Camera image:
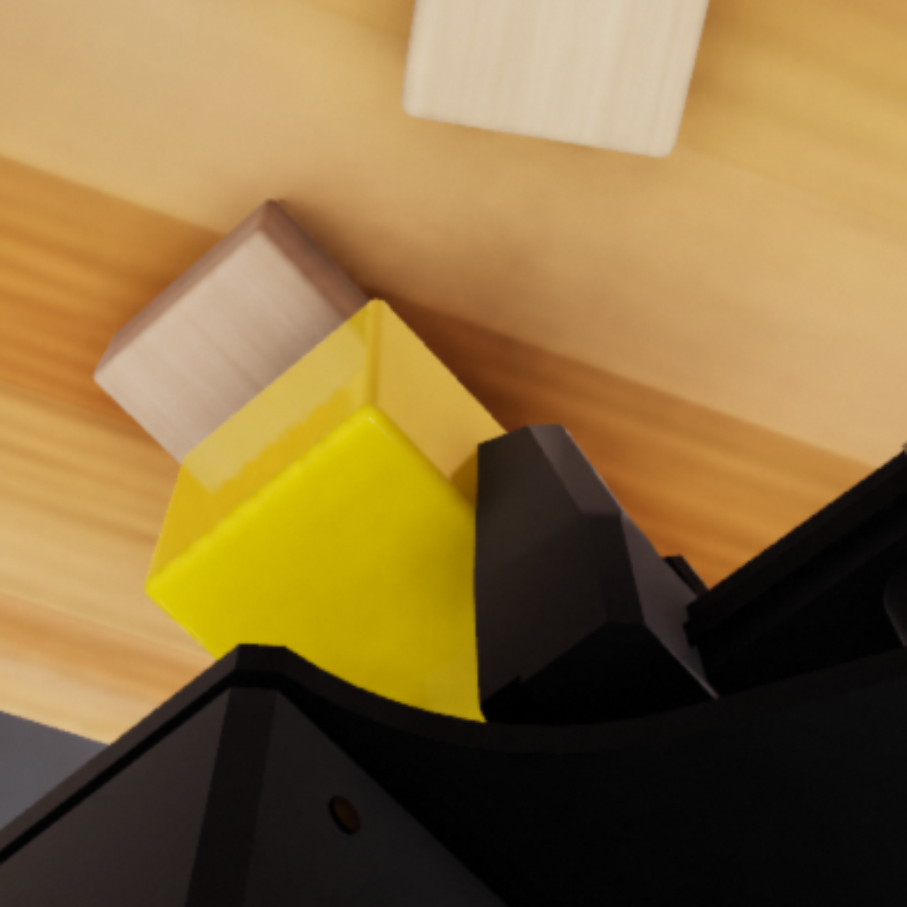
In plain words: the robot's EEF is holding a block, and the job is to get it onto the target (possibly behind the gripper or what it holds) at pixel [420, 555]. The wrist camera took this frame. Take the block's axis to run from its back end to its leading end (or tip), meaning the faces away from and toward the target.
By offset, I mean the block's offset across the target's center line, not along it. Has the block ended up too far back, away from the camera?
No
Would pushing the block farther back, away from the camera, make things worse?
No
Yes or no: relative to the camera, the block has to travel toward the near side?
No
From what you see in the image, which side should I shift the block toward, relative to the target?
The left
